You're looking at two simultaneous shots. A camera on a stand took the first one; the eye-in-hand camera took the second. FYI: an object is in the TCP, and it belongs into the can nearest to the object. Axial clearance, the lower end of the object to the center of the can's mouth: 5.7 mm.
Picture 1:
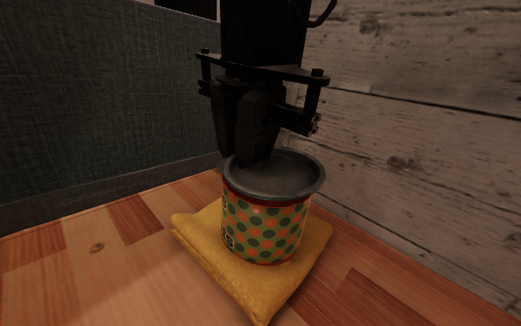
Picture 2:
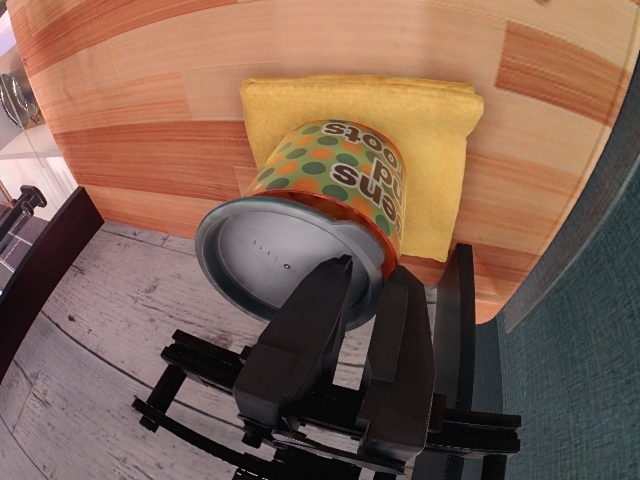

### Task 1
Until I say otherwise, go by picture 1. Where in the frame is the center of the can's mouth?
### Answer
(268, 178)
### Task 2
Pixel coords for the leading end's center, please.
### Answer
(273, 174)
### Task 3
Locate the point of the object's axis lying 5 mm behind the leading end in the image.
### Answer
(273, 168)
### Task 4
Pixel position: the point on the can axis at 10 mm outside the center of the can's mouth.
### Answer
(269, 165)
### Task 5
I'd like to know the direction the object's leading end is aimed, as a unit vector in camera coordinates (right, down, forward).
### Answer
[-0.03, 0.88, 0.48]
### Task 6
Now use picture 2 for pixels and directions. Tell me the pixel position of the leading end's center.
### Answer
(288, 268)
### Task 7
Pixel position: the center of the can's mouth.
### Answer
(308, 261)
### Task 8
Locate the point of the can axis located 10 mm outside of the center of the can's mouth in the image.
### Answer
(299, 283)
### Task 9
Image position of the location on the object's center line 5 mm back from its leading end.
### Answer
(284, 279)
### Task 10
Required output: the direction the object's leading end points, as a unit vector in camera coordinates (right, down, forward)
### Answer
[0.23, -0.67, 0.71]
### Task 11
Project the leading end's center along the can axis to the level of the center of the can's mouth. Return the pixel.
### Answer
(294, 255)
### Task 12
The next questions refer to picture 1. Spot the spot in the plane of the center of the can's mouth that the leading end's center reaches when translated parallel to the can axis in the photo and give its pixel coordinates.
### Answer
(272, 181)
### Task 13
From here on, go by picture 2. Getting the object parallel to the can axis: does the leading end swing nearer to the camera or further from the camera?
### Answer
Nearer
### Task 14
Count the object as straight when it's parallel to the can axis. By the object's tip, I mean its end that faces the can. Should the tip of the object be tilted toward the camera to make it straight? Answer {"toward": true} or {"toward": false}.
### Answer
{"toward": true}
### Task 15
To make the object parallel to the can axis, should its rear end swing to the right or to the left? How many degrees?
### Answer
0 degrees
